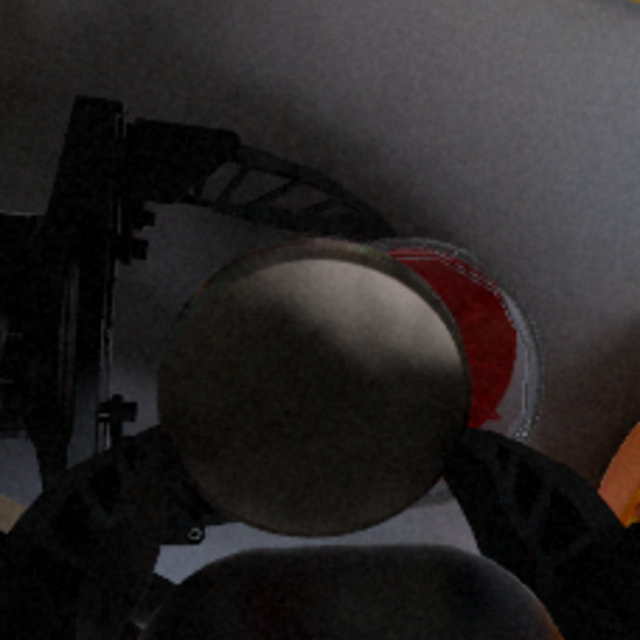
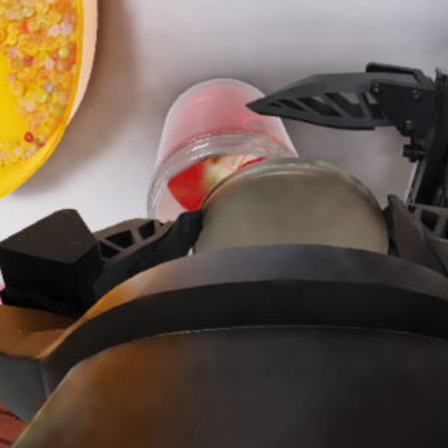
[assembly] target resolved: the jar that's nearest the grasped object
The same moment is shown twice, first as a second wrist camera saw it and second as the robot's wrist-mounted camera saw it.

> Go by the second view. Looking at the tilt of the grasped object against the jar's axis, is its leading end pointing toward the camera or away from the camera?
away
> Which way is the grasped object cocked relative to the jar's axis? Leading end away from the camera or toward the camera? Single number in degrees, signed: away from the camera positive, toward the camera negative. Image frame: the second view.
11
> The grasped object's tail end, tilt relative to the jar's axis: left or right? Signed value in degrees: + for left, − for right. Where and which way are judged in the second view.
11
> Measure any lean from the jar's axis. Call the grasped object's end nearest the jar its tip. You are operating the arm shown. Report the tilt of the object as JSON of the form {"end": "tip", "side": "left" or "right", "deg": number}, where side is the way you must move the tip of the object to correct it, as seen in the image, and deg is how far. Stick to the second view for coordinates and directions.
{"end": "tip", "side": "left", "deg": 11}
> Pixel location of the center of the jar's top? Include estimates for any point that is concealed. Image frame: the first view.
(402, 379)
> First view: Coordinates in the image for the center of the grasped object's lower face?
(315, 390)
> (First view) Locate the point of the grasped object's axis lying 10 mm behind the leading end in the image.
(316, 404)
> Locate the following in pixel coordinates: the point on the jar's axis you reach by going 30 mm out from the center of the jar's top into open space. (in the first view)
(395, 404)
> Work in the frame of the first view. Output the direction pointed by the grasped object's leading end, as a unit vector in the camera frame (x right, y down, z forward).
[-0.05, -0.29, 0.96]
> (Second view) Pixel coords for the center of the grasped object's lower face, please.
(289, 245)
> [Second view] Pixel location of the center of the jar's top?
(233, 223)
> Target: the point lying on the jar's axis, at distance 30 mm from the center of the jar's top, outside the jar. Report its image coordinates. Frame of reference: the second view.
(240, 270)
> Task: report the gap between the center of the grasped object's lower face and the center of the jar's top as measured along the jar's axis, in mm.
19.3 mm
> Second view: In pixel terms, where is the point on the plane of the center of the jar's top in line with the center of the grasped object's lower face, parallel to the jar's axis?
(281, 218)
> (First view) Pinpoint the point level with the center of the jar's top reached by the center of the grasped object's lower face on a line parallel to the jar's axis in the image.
(327, 375)
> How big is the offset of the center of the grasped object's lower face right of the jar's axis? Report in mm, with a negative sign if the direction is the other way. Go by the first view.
-22.9
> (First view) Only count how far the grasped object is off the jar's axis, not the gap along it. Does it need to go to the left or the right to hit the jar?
right
